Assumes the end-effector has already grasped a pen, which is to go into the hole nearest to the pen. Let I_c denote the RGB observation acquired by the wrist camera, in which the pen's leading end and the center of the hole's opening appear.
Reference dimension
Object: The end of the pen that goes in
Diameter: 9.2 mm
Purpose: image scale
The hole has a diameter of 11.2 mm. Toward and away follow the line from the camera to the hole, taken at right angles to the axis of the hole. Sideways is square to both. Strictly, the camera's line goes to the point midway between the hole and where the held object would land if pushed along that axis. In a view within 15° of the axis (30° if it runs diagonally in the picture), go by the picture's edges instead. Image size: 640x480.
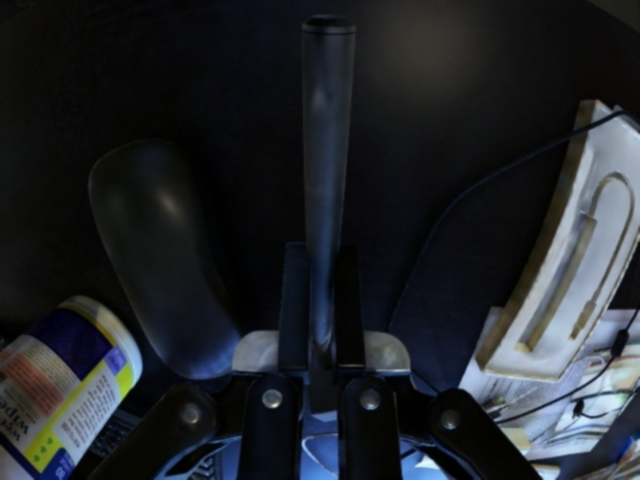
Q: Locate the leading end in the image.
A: (319, 352)

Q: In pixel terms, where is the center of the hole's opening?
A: (324, 359)

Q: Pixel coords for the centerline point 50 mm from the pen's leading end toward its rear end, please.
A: (321, 297)

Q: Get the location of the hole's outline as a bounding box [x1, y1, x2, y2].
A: [313, 348, 336, 370]

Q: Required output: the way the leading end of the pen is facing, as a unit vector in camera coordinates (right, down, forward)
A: [-0.01, 0.68, 0.74]

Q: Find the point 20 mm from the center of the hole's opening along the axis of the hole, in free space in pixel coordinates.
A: (318, 346)

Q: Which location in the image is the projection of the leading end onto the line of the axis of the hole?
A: (324, 357)

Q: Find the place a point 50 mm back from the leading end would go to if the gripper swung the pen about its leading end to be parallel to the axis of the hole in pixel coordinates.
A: (297, 310)

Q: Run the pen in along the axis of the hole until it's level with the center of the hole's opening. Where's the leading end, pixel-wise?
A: (320, 354)

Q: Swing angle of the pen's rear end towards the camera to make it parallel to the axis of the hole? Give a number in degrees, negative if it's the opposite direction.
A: 1

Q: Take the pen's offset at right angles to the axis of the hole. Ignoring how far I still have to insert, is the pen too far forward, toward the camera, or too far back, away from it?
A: It's too far back.

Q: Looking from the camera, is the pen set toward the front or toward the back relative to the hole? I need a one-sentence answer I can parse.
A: It is set toward the back.

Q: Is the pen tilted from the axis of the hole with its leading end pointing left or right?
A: Left

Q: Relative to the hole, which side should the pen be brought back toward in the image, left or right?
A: Right

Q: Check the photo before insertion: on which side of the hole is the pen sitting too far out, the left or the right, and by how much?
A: The left, 0.7 mm

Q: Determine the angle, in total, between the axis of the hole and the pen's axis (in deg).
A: 11°
